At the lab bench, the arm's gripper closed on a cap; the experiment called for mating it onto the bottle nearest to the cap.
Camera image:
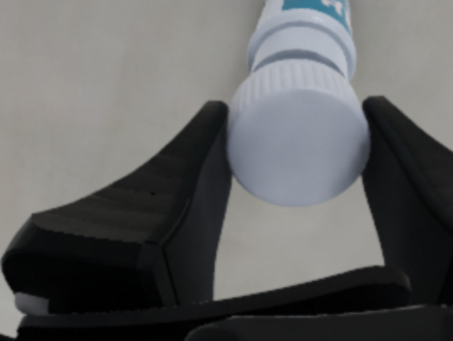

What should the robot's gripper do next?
Tilt the cap's back end 6.5° left and 7.4° away from the camera, pivoting on its leading end. Then guide it straight on.

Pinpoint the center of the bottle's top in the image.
[297, 95]

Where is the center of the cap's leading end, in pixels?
[294, 118]

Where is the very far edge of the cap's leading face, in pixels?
[289, 171]

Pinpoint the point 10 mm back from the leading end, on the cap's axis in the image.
[296, 136]

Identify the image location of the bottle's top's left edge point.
[246, 89]

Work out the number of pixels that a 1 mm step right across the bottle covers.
3.3

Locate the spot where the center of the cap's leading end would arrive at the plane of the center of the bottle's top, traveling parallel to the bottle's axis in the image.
[297, 94]

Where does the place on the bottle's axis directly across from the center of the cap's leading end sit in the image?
[294, 119]
